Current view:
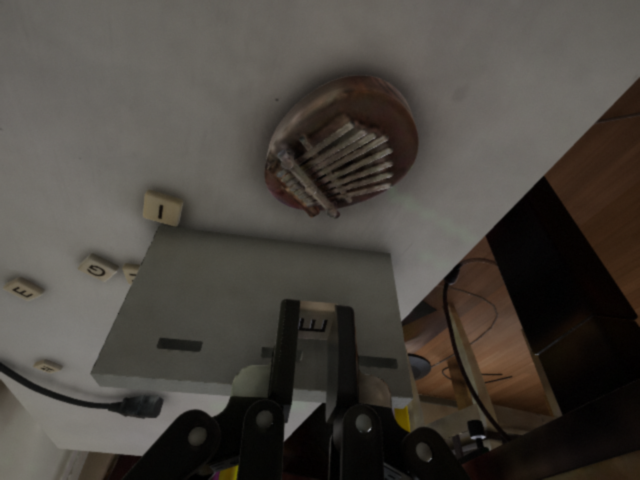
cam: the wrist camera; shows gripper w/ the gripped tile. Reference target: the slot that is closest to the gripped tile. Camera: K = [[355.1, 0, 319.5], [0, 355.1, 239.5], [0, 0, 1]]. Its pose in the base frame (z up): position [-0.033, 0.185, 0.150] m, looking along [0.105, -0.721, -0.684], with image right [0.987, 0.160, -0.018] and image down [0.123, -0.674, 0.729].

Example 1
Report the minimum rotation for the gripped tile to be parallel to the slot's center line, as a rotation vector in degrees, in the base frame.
[8, 0, 0]
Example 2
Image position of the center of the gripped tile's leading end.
(309, 335)
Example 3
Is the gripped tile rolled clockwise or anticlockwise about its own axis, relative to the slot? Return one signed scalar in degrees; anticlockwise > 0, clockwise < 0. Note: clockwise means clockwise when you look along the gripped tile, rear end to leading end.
1.6
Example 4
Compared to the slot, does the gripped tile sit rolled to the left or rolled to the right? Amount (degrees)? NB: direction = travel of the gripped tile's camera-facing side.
1.6° right
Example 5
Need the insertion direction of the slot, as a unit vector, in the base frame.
[0.00, -1.00, 0.00]
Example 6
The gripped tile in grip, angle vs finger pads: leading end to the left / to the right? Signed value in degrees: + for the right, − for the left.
-0.1
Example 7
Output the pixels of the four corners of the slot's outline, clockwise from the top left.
(261, 346), (302, 350), (302, 361), (260, 357)
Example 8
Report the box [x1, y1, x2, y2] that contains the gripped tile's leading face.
[286, 329, 331, 341]
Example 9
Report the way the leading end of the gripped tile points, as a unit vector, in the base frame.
[0.01, -0.99, 0.13]
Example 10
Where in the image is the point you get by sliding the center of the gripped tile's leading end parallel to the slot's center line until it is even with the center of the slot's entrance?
(302, 359)
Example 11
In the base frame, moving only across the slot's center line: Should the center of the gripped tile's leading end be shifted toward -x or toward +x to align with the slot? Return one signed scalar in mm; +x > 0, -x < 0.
-9.8
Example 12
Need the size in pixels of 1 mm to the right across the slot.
2.1
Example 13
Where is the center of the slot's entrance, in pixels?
(281, 353)
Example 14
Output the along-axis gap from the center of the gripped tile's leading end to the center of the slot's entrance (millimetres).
24.2
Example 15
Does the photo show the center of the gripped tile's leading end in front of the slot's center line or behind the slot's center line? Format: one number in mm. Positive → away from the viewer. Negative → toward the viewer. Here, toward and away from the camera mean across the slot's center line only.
-0.4
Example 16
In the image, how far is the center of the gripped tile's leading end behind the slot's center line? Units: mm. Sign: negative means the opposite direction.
-0.4
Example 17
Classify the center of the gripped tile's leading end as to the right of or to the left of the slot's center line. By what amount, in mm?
10.0 mm right
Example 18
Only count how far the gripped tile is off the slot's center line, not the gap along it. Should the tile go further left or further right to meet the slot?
left
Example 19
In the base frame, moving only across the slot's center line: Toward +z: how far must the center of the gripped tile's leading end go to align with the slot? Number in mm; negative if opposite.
-1.9
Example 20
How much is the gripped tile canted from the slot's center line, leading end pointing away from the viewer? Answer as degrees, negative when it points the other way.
-7.5
